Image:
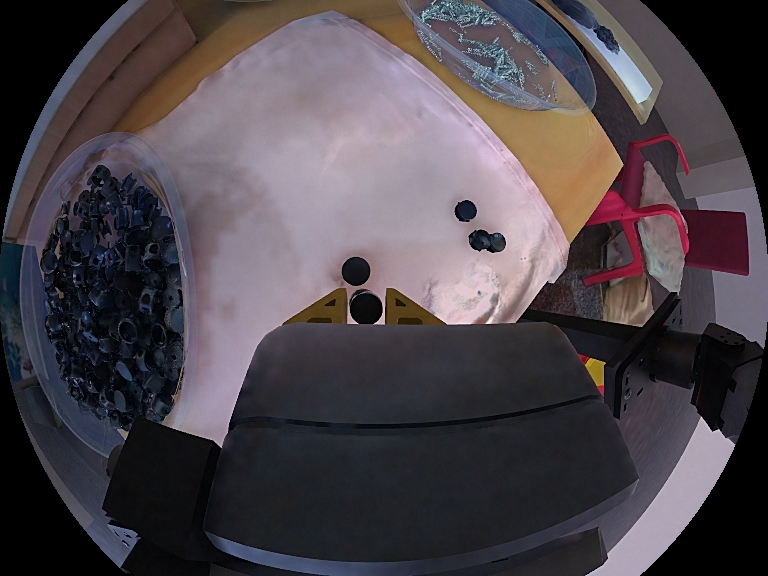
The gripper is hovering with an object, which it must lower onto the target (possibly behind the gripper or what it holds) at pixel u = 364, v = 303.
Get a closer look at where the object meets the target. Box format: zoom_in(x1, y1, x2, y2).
zoom_in(310, 240, 410, 340)
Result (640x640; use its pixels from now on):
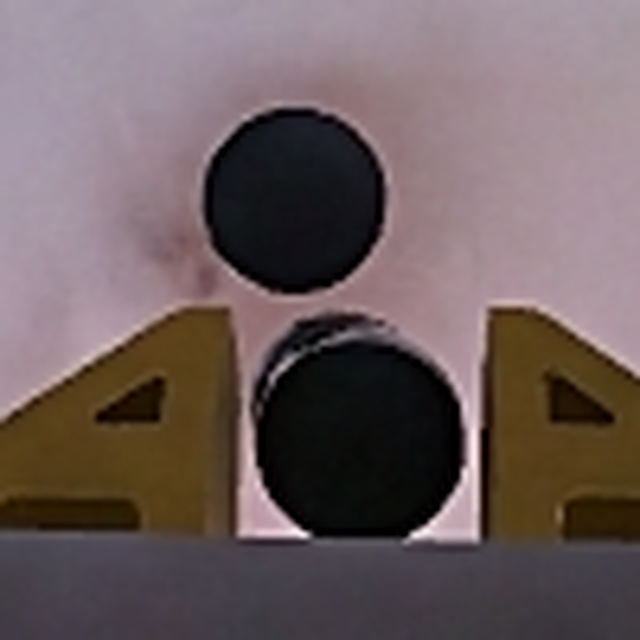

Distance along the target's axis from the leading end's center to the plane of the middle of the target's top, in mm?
Unclear when looking along the axis: about 4 to 20 mm. A side view would help.
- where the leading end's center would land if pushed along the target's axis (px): (349, 411)
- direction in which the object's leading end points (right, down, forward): [-0.08, -0.13, 0.99]

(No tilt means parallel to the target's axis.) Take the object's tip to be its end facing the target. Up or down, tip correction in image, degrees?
Down 6°

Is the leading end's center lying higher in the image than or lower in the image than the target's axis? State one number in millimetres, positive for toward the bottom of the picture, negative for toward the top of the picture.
0
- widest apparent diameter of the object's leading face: 199 px
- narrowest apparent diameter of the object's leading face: 194 px
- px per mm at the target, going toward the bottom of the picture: 11.5
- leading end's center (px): (358, 420)
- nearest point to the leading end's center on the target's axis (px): (354, 418)

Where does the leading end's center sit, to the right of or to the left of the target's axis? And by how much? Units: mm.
0 mm
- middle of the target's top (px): (345, 408)
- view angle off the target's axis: 7°
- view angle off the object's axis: 11°
